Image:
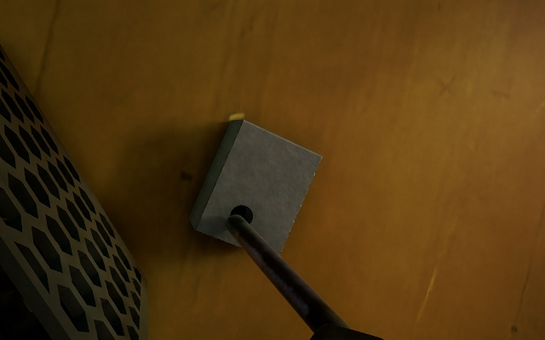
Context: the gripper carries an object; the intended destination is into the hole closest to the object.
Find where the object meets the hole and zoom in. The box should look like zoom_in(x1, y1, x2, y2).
zoom_in(170, 170, 270, 270)
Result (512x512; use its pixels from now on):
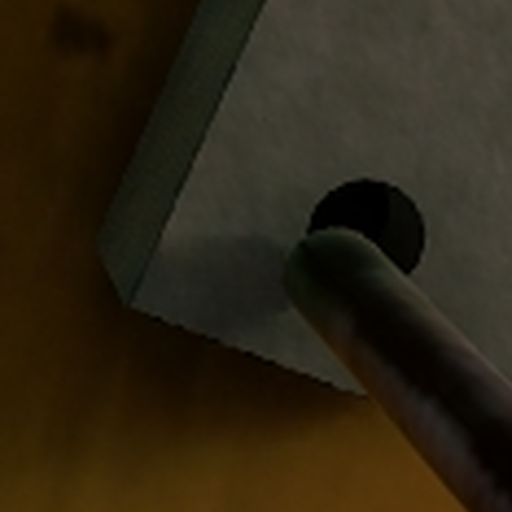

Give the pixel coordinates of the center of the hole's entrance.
(366, 236)

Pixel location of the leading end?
(324, 266)

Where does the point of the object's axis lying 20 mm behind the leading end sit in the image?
(402, 352)

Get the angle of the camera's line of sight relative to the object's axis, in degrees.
28

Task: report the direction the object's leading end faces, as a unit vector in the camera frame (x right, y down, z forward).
[-0.39, -0.26, 0.88]

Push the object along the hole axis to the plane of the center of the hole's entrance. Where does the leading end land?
(316, 258)

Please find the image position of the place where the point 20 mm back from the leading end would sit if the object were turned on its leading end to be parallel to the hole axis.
(367, 312)

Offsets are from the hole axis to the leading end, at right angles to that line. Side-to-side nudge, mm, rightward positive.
5 mm

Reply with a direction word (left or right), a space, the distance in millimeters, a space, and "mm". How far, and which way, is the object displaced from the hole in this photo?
left 5 mm

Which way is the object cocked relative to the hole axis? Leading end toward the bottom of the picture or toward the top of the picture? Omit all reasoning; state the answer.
up

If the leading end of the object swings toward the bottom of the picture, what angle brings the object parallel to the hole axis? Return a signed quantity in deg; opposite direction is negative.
10

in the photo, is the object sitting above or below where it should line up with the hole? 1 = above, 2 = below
2

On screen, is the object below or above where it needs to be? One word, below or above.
below

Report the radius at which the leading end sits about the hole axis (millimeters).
5
